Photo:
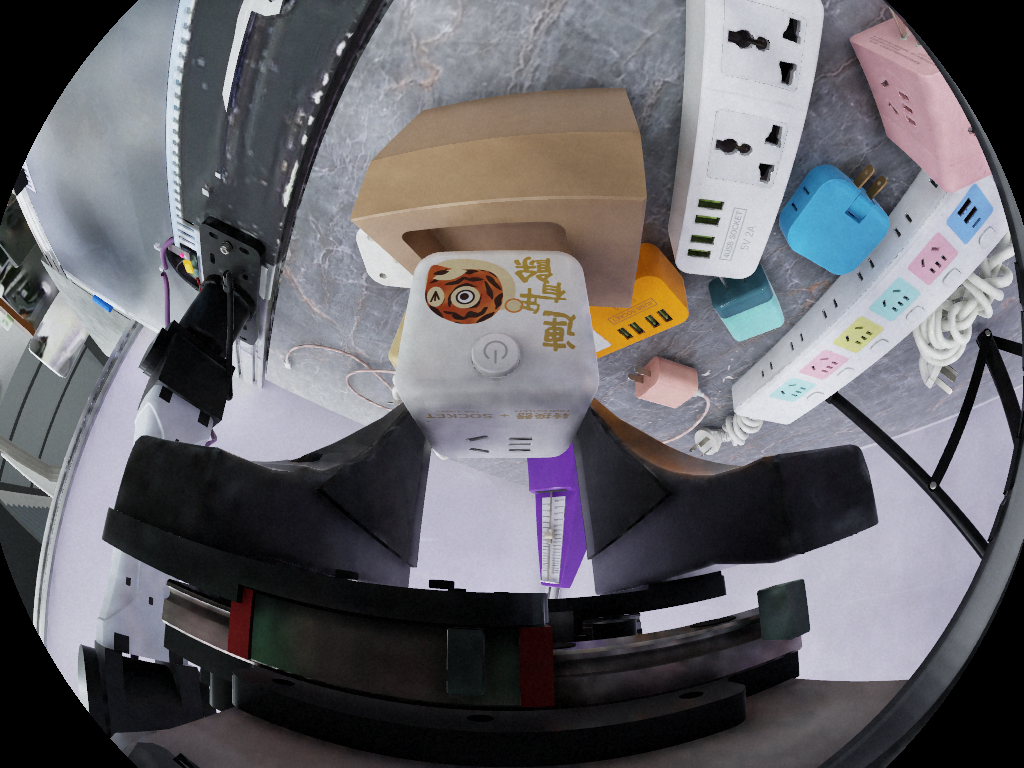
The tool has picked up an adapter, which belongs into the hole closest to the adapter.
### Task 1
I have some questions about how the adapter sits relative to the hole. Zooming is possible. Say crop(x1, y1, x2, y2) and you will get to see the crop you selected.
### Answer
crop(340, 140, 700, 500)
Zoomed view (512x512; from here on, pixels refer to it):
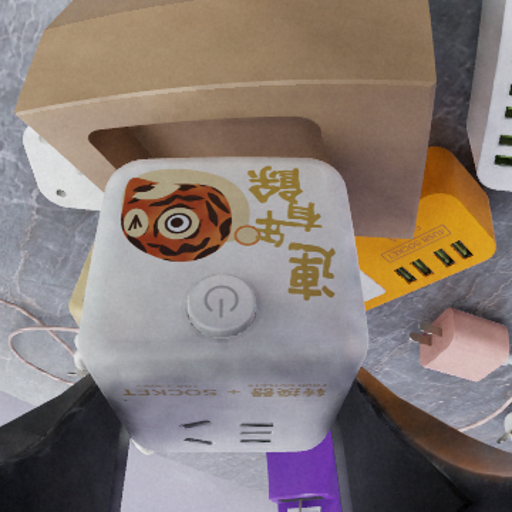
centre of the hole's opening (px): (224,178)
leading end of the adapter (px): (227,224)
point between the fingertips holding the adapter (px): (227,344)
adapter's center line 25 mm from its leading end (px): (226,300)
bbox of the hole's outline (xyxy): [79, 115, 338, 221]
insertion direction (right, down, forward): [0.11, -0.98, 0.15]
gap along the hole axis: 15.0 mm
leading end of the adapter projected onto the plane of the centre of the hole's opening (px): (233,177)
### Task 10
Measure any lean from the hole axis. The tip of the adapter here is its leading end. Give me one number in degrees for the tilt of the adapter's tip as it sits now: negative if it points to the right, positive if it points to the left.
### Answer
+5°
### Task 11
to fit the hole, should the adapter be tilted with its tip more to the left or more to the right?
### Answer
right
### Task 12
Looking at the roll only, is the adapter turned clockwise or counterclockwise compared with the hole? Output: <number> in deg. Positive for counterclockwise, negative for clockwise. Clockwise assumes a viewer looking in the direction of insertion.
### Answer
-13
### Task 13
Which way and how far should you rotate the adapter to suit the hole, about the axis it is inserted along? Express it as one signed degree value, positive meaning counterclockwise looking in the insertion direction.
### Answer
+13°
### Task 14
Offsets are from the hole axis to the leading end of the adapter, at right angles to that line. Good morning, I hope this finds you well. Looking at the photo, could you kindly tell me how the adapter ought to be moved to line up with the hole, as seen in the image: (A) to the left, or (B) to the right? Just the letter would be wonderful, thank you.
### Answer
A
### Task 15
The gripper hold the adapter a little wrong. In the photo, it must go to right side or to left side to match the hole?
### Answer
Left side
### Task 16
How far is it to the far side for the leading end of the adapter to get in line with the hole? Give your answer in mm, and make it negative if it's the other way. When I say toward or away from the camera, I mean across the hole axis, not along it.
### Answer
1.3
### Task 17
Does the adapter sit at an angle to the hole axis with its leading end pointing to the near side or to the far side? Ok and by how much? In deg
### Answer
19° to the far side
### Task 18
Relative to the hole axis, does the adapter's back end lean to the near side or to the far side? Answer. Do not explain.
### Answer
near side
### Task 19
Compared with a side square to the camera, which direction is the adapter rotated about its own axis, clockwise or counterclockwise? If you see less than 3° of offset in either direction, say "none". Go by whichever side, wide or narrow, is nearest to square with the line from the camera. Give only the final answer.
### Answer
none
